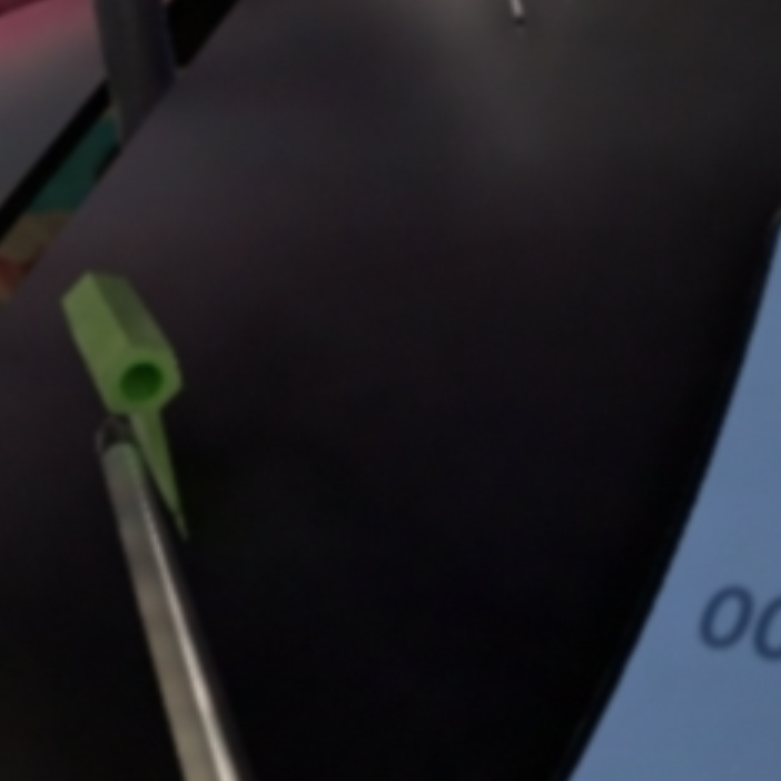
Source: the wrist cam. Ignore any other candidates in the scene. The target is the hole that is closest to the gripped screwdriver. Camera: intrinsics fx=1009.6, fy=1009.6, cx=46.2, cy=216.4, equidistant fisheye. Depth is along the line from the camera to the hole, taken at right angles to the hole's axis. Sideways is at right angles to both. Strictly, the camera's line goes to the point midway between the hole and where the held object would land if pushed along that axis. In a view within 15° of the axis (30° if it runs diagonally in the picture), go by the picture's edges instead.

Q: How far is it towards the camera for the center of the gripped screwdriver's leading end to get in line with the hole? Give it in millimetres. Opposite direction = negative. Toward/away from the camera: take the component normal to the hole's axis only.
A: +3.2

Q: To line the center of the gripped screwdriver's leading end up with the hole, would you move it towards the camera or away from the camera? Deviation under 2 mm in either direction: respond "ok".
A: towards

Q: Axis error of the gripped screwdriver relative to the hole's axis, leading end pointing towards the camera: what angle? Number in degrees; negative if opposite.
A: -12.7

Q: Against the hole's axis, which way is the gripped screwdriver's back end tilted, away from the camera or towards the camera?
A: towards

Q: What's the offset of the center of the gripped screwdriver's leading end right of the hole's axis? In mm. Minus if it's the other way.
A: -7.7

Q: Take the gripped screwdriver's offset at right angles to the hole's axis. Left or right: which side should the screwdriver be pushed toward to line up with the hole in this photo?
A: right

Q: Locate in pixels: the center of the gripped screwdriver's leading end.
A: (109, 422)

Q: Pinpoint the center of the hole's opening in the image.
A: (141, 382)

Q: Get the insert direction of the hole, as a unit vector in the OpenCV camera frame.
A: [-0.19, -0.34, 0.92]

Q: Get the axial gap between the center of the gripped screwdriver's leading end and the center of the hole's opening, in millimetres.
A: 1.6 mm

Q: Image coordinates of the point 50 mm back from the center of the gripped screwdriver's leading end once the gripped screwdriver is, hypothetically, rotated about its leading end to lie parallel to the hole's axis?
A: (206, 625)

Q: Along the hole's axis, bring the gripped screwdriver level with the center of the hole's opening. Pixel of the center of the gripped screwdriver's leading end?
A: (107, 417)
